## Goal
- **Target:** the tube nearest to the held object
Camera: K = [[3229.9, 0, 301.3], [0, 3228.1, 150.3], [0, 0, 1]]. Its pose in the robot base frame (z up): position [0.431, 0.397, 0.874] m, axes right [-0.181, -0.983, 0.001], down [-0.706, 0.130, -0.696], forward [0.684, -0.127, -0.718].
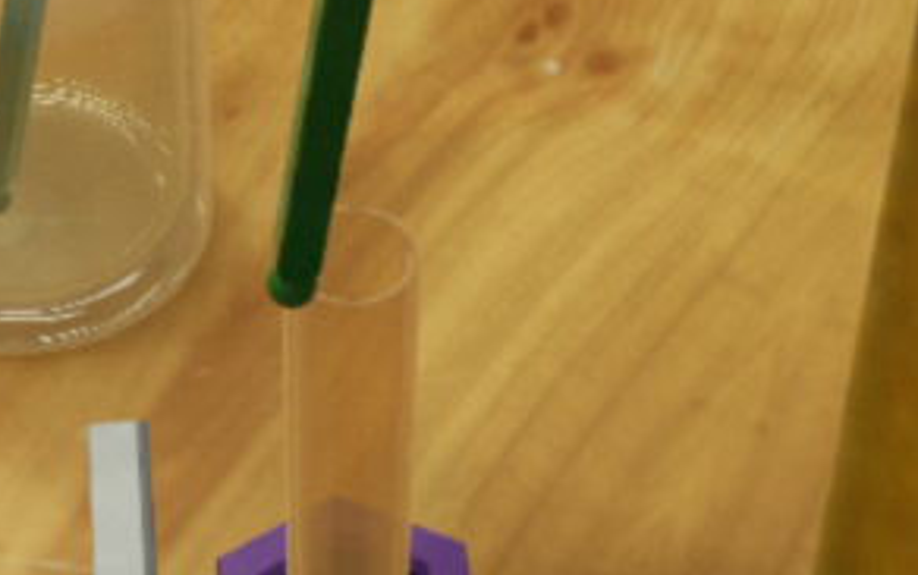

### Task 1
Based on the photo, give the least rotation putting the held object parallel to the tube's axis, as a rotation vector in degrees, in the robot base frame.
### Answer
[-6, 5, 0]
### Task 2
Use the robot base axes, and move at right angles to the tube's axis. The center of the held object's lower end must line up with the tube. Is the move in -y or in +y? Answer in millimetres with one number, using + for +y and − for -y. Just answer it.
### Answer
-6.9
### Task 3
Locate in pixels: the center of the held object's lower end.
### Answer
(289, 298)
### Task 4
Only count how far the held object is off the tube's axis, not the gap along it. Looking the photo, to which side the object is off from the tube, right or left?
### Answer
Left
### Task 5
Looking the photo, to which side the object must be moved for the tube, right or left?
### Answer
Right
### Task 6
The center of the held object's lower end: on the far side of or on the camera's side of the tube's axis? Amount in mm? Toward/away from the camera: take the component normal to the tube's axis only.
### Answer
7.1 mm to the camera's side
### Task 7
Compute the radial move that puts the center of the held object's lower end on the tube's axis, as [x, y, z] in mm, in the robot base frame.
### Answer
[5.9, -6.9, 0.0]
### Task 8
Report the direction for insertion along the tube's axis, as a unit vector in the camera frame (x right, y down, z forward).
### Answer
[0.00, 0.70, 0.72]
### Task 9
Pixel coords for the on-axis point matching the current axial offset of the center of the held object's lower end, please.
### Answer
(352, 239)
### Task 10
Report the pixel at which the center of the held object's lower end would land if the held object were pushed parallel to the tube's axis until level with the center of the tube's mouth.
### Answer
(289, 314)
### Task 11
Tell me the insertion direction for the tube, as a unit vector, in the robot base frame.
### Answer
[0.00, 0.00, -1.00]
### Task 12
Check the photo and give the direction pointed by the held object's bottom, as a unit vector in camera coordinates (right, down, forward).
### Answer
[-0.11, 0.64, 0.76]
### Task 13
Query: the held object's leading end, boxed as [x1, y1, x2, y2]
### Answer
[264, 279, 313, 318]
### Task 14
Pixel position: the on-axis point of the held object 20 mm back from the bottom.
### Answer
(315, 154)
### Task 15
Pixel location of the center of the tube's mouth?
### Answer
(352, 255)
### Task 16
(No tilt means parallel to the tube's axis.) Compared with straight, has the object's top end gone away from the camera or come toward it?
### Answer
Toward
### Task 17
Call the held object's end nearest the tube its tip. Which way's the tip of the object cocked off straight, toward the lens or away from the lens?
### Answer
Away
